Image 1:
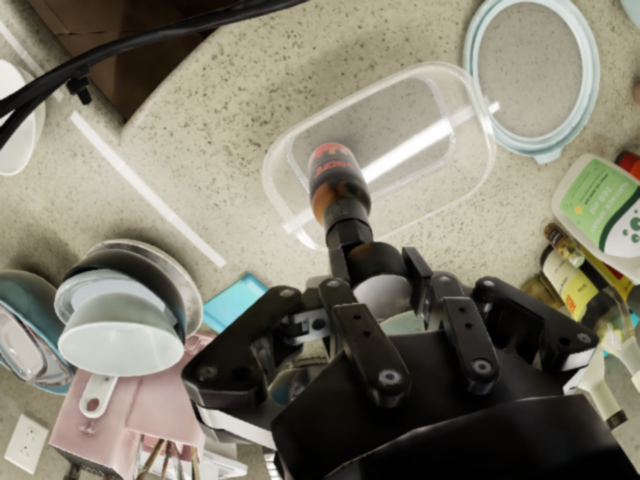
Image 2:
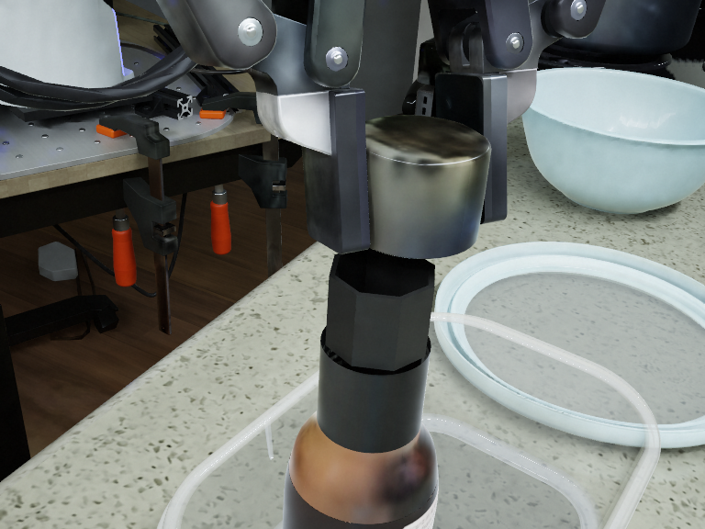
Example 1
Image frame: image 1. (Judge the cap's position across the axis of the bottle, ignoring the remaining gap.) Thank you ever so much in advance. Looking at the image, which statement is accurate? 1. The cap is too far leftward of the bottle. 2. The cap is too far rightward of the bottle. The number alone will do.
2
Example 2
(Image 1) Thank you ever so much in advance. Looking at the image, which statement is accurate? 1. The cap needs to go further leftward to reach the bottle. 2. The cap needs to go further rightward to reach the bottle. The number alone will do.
1
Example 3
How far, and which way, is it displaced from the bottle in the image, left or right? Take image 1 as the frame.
8.9 mm right
